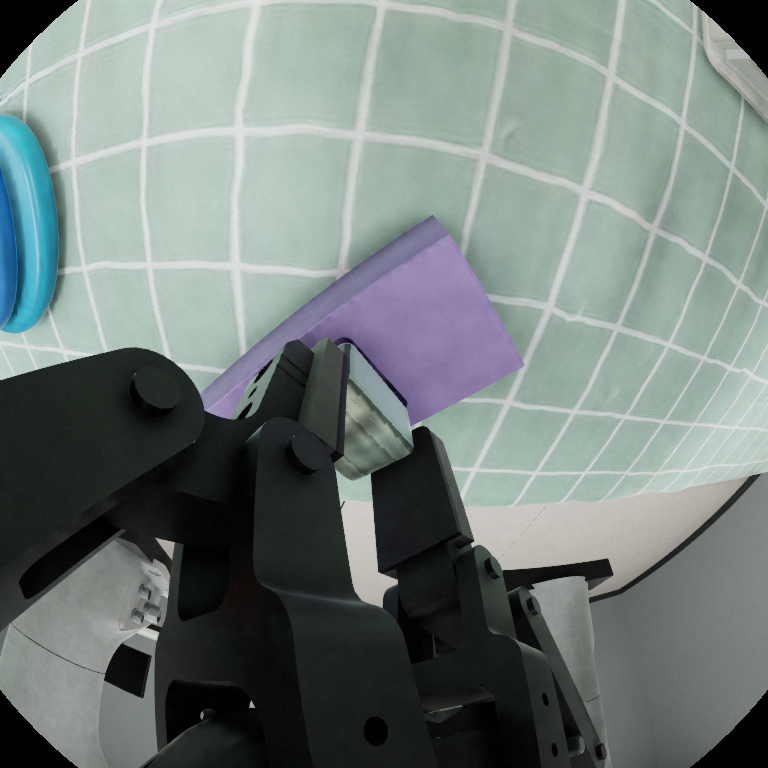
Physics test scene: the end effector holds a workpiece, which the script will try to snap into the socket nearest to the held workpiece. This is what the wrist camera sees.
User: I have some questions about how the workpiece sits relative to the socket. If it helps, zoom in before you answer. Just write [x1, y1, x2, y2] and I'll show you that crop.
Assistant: [240, 270, 460, 490]
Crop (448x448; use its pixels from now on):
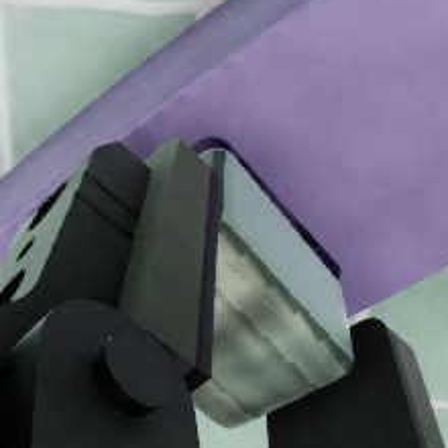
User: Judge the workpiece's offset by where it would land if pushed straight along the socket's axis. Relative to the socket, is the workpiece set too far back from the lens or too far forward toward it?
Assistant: Too far forward toward the lens, 2.0 mm.
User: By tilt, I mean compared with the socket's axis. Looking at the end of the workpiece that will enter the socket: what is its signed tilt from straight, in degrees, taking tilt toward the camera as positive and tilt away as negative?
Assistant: -3°
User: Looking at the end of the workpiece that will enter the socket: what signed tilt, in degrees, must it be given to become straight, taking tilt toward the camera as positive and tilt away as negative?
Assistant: 3°
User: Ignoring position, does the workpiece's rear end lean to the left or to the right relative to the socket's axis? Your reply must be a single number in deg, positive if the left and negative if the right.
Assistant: -3
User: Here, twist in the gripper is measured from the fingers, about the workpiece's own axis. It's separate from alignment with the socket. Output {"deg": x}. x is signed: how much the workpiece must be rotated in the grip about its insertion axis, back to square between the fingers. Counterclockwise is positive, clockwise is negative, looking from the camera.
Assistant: {"deg": 8}
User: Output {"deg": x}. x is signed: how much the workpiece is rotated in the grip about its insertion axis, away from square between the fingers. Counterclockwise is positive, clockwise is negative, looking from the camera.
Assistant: {"deg": -8}
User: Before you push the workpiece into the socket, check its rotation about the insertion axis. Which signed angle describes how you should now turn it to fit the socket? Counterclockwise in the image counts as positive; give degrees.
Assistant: +2°
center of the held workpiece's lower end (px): (224, 253)
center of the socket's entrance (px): (223, 246)
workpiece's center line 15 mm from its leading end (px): (222, 323)
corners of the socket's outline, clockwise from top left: (94, 214), (216, 129), (348, 276), (230, 338)
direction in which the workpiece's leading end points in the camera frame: [-0.06, -0.57, 0.82]
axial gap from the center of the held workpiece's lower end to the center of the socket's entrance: 4.0 mm
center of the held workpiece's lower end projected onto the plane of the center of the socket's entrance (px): (226, 236)
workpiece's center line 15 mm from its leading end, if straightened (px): (215, 327)
